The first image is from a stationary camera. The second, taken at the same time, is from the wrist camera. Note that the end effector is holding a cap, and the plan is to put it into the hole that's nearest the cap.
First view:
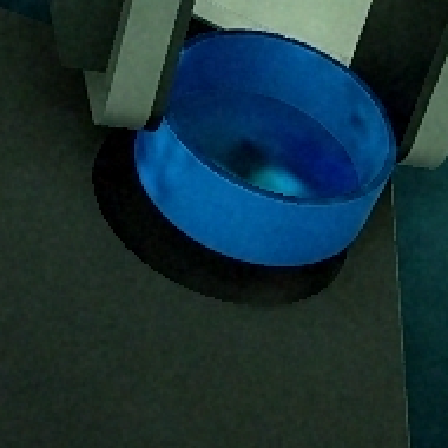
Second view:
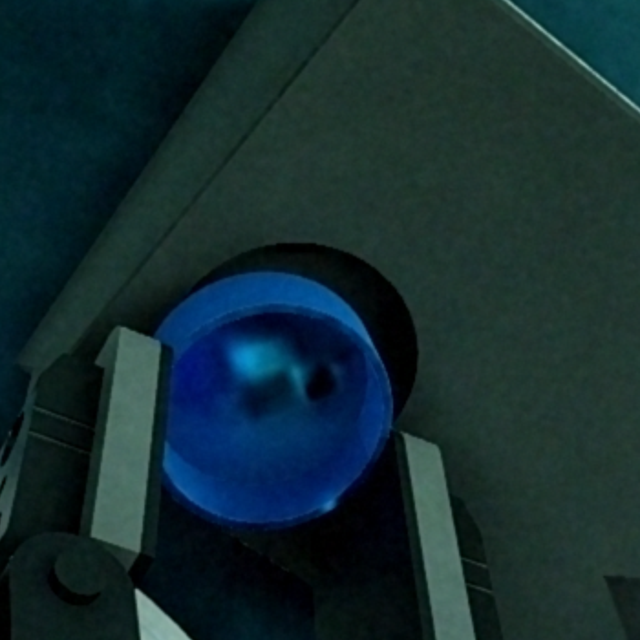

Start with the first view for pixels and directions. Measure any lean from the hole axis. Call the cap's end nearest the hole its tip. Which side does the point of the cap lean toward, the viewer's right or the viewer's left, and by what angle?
The viewer's right, 2°
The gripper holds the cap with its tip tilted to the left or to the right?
The tip is tilted to the right.
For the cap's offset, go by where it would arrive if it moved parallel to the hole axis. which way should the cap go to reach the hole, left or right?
left
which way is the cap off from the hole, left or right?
right
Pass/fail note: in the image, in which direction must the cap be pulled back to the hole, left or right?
Left
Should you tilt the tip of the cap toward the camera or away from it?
toward
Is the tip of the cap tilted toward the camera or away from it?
away
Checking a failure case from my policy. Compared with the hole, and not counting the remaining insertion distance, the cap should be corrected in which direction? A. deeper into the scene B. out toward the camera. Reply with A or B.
B
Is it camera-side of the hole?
No.
